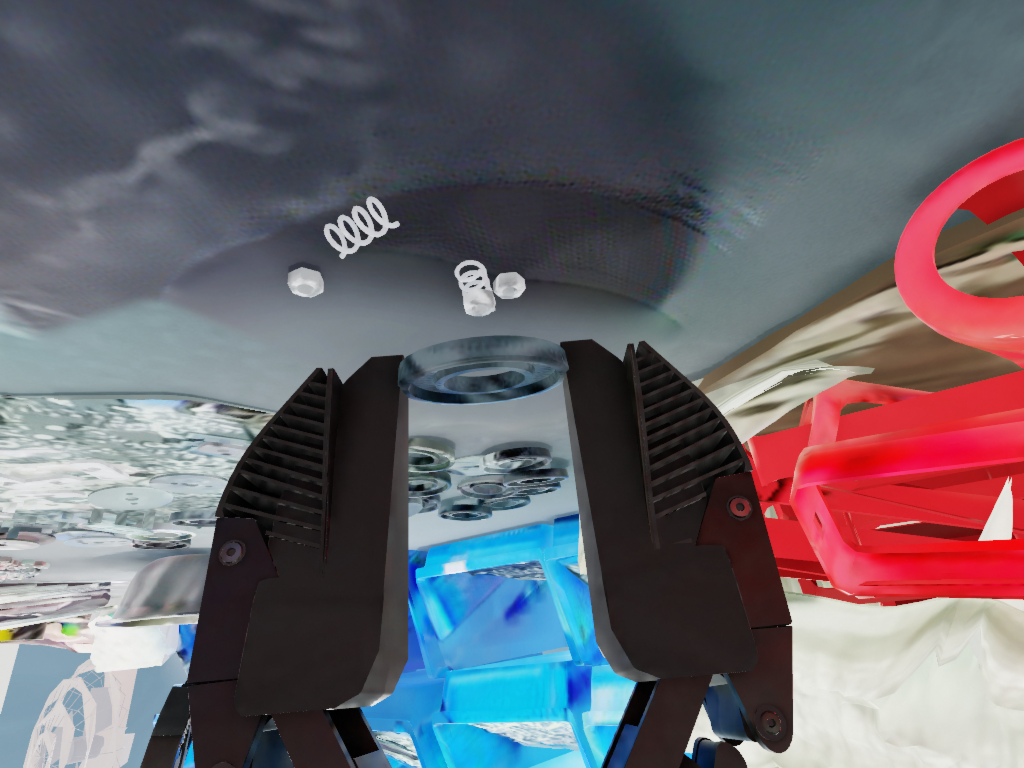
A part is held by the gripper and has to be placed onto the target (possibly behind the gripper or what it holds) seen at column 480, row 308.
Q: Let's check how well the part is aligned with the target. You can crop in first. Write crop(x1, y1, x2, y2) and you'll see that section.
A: crop(360, 210, 640, 490)
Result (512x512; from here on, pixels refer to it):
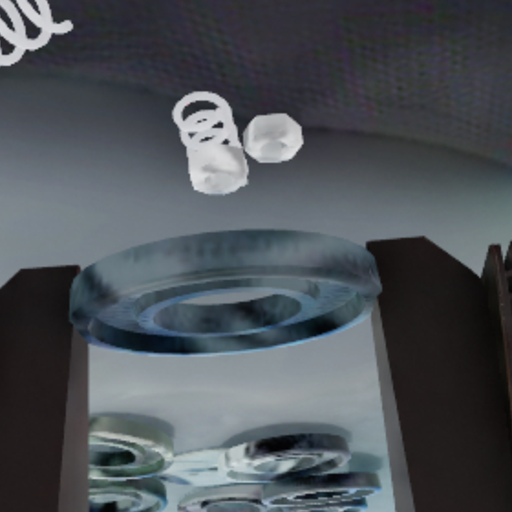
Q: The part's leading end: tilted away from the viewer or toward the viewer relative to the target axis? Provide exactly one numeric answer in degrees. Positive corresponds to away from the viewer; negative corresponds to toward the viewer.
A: -9.9
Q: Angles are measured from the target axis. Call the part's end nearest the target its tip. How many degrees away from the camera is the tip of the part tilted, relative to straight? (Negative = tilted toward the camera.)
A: -9.9°
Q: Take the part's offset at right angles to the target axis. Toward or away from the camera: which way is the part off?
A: Toward the camera
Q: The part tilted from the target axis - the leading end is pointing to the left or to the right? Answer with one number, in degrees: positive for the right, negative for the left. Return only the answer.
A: -0.8
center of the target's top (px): [220, 180]
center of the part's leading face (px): [225, 283]
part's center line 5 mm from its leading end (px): [228, 314]
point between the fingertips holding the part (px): [223, 248]
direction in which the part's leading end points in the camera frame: [-0.10, -0.96, 0.25]
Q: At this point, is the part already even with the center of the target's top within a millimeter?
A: no
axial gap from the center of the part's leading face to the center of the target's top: 20.3 mm
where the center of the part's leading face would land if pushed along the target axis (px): [216, 173]
